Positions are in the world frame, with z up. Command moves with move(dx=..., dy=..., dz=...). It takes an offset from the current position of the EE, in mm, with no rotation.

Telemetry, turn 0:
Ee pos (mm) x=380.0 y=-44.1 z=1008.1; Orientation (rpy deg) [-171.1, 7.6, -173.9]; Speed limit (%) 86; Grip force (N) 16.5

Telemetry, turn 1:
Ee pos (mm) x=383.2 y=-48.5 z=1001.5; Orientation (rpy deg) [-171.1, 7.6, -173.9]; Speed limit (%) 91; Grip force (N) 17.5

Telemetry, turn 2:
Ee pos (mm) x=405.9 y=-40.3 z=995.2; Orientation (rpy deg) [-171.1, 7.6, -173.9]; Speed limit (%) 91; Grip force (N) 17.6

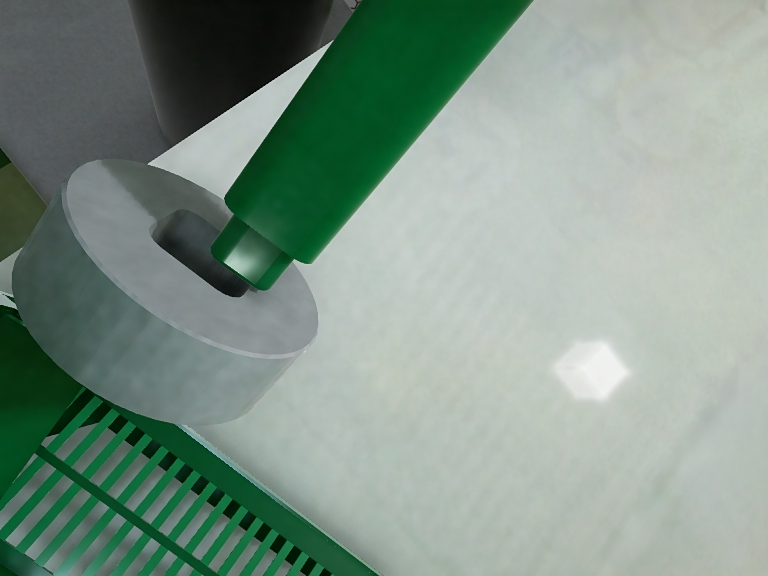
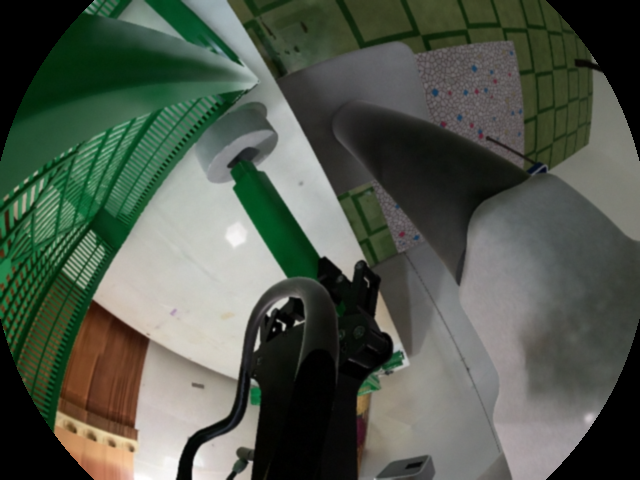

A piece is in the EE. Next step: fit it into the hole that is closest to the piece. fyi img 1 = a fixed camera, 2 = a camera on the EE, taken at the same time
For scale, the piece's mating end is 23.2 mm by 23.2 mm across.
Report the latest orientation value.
[-171.1, 7.6, -173.9]

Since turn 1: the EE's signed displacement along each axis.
x=22.7 y=8.2 z=-6.3
